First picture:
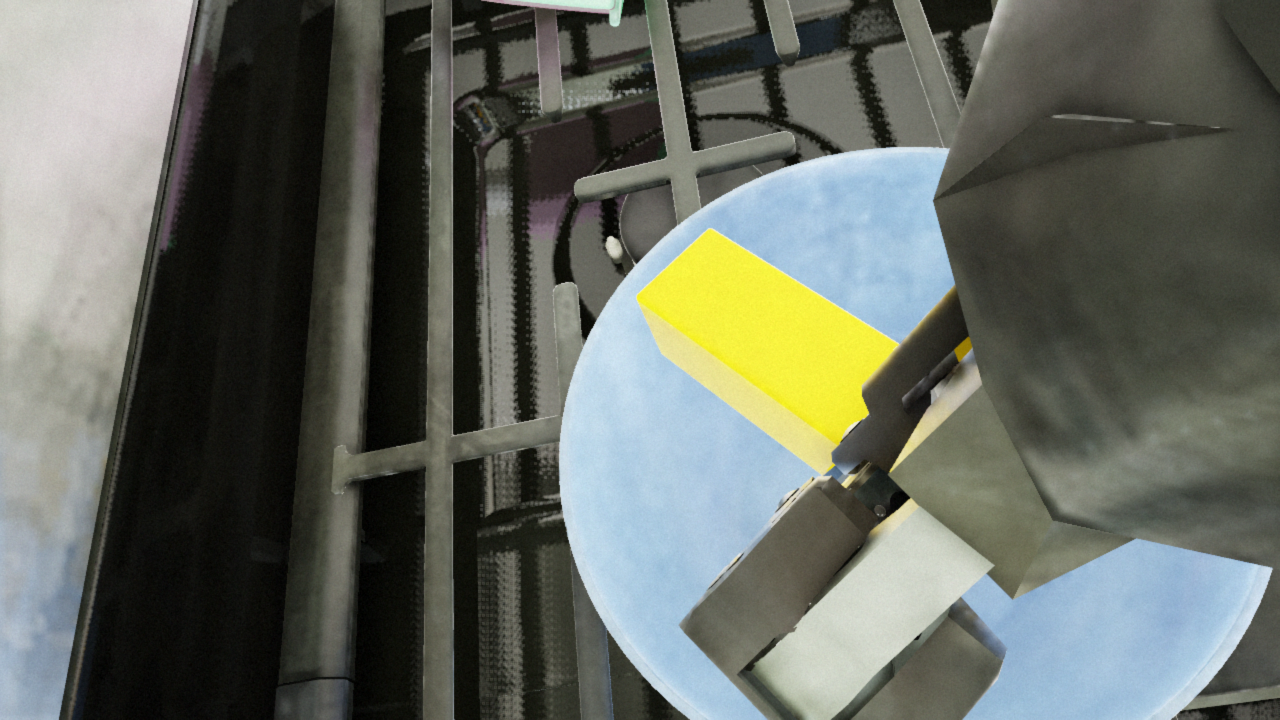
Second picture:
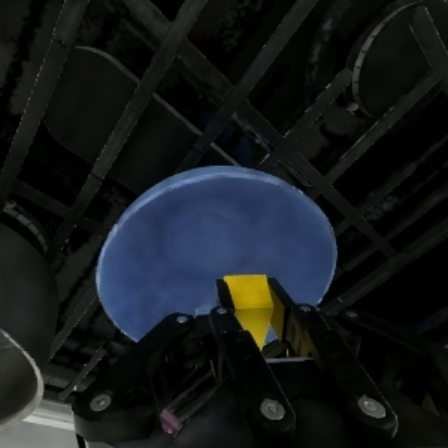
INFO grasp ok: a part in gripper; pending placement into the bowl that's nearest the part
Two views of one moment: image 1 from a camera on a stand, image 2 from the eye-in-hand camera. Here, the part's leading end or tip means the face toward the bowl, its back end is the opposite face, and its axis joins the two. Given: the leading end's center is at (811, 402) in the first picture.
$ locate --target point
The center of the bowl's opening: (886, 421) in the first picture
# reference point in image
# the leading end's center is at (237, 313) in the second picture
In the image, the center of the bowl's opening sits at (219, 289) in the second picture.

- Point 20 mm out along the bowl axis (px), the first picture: (887, 386)
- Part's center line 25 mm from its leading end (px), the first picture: (797, 344)
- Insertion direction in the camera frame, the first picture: [0.21, 0.46, 0.86]
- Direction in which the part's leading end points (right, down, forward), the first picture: [0.27, 0.54, 0.80]
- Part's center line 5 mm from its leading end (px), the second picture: (239, 319)
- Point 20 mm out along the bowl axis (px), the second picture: (224, 309)
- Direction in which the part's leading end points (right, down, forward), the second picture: [-0.06, -0.69, 0.72]
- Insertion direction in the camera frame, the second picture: [-0.09, -0.60, 0.79]
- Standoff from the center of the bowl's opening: 13.0 mm
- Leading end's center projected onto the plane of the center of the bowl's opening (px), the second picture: (234, 300)
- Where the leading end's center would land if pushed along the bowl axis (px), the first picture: (814, 424)
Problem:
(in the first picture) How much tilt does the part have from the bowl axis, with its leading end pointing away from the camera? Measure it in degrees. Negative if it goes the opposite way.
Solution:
-6
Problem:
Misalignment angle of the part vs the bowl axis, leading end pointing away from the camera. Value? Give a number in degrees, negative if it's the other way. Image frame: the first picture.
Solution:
-6
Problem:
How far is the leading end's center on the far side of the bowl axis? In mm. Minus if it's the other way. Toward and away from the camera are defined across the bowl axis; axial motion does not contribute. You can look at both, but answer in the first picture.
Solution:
0.1
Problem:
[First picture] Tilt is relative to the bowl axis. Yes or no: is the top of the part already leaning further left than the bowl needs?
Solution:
yes
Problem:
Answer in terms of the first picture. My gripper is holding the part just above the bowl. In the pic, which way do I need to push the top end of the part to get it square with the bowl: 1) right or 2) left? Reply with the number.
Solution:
1
